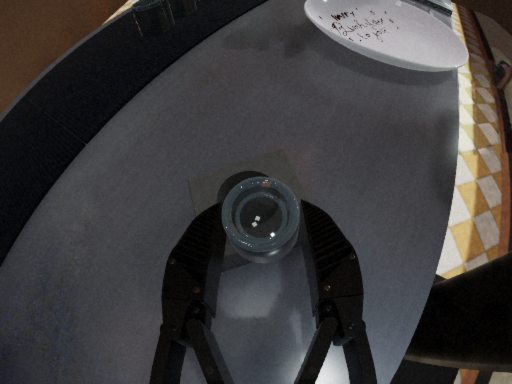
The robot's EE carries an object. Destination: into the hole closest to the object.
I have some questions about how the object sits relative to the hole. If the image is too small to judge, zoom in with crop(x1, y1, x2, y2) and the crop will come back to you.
crop(180, 140, 380, 340)
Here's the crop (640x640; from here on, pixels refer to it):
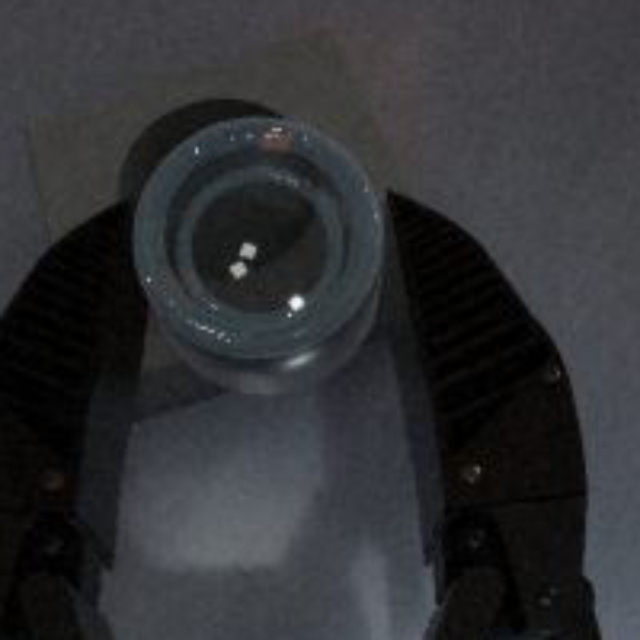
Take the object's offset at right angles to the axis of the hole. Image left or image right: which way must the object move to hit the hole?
Image left
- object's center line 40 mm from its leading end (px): (257, 234)
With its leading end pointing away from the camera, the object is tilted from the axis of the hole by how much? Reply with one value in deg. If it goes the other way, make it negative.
9
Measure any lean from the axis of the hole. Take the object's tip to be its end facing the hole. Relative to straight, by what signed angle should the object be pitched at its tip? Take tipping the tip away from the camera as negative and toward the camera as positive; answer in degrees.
+9°
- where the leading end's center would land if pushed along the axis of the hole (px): (269, 299)
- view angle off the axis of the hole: 28°
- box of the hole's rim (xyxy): [116, 98, 319, 279]
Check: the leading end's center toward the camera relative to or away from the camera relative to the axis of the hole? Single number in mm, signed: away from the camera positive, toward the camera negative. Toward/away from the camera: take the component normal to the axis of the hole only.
-33
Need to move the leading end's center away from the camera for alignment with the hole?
yes
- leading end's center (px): (266, 282)
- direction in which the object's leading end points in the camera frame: [0.06, 0.34, 0.94]
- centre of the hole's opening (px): (217, 183)
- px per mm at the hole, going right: 4.0
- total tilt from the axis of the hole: 9°
